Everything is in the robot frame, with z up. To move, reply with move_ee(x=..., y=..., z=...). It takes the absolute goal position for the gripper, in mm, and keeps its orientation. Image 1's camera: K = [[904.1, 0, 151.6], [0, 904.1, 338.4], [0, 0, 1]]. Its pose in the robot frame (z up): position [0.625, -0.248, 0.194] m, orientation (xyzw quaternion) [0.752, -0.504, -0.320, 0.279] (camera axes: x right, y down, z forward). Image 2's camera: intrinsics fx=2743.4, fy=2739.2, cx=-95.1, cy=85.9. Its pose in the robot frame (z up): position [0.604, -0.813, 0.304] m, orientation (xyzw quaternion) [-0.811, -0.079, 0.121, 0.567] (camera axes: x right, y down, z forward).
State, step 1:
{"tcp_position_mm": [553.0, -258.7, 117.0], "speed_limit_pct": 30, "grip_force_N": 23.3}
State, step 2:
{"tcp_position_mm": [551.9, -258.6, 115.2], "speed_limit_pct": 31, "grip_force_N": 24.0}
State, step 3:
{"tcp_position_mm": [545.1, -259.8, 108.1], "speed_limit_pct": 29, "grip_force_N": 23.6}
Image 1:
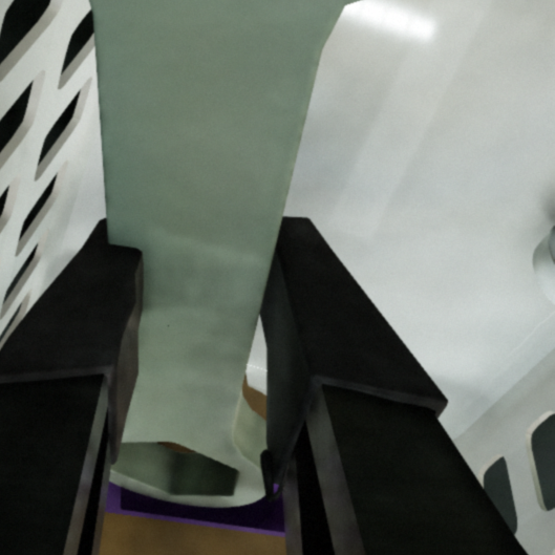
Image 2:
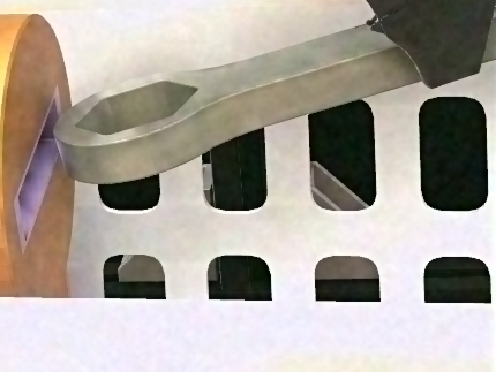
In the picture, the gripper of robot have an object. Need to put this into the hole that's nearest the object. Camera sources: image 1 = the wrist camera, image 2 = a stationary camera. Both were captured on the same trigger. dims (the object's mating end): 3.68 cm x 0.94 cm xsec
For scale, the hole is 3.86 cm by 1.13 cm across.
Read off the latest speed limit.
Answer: 29%
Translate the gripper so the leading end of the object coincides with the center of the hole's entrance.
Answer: move_ee(x=543.0, y=-268.9, z=107.7)
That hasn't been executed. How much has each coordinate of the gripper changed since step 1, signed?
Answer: [-7.9, -1.1, -8.9]
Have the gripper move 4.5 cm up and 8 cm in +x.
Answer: move_ee(x=625.1, y=-259.8, z=153.1)
